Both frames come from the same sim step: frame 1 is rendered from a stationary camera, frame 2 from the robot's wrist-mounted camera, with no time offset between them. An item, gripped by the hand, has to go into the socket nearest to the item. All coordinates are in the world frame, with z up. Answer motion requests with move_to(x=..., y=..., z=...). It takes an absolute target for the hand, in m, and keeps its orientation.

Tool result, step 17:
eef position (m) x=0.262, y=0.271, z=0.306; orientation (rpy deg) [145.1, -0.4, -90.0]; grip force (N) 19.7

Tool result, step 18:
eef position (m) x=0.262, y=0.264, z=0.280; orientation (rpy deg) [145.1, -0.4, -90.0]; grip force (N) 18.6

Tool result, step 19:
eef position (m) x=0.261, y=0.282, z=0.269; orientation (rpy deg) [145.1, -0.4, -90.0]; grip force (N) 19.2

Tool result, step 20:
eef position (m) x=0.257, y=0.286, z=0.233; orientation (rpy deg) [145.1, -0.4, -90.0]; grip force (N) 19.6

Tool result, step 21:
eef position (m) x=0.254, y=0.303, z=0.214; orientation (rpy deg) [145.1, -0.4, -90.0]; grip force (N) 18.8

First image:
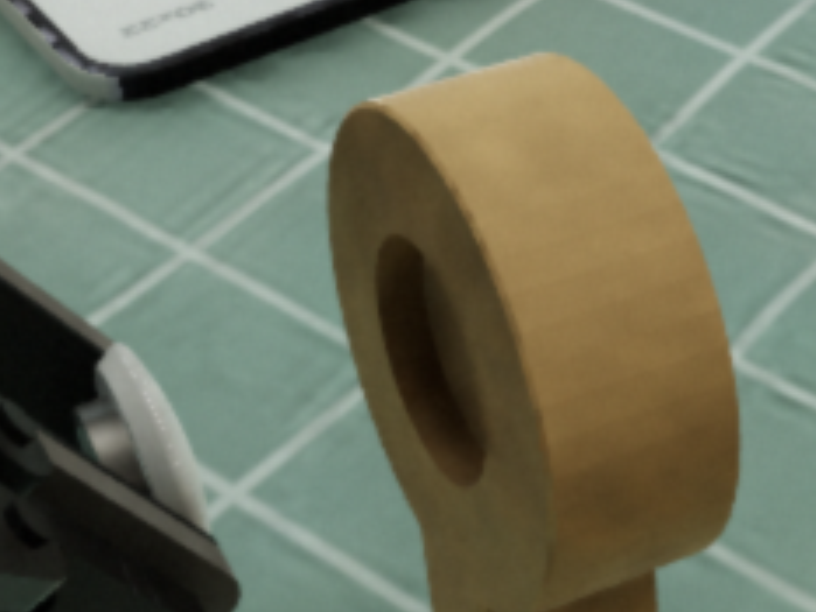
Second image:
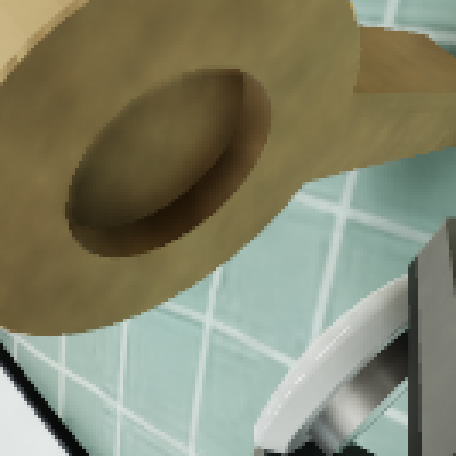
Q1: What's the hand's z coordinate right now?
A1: 0.214
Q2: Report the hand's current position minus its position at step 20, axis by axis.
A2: x=-0.003, y=0.017, z=-0.019
